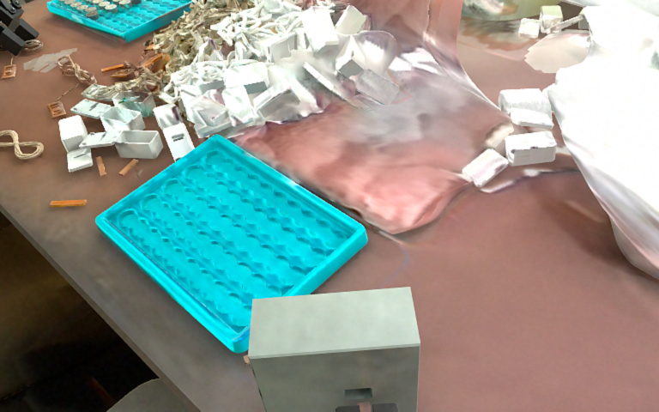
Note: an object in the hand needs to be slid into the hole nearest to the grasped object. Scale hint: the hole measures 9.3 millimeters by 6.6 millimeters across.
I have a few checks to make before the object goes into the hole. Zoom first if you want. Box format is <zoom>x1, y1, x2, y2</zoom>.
<zoom>320, 312, 420, 412</zoom>
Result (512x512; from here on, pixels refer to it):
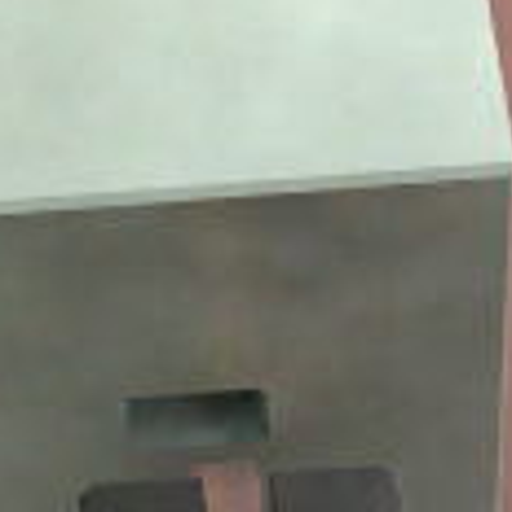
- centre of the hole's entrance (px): (194, 420)
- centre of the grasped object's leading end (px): (223, 468)
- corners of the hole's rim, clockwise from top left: (118, 399), (266, 388), (269, 440), (124, 451)
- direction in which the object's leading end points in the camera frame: [-0.03, -0.62, 0.78]
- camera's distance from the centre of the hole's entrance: 19.2 cm
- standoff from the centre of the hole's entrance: 1.4 mm
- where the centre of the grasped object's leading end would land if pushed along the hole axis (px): (221, 448)
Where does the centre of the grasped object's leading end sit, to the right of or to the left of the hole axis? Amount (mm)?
1.5 mm right
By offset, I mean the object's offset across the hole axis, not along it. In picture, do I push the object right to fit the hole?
No
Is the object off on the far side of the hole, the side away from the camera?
Yes
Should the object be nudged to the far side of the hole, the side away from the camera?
No
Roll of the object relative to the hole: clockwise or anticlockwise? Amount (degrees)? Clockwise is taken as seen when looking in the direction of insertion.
Hard to tell from this view: probably between 29.0 deg clockwise and 2.0 deg anticlockwise. A closer look or another angle would help.
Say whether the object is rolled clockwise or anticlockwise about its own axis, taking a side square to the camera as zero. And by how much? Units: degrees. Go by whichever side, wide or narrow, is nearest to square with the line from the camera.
Can't tell exactly from this view: probably between 18.0 deg clockwise and 13.0 deg anticlockwise. I'd look again from closer, or from another side.
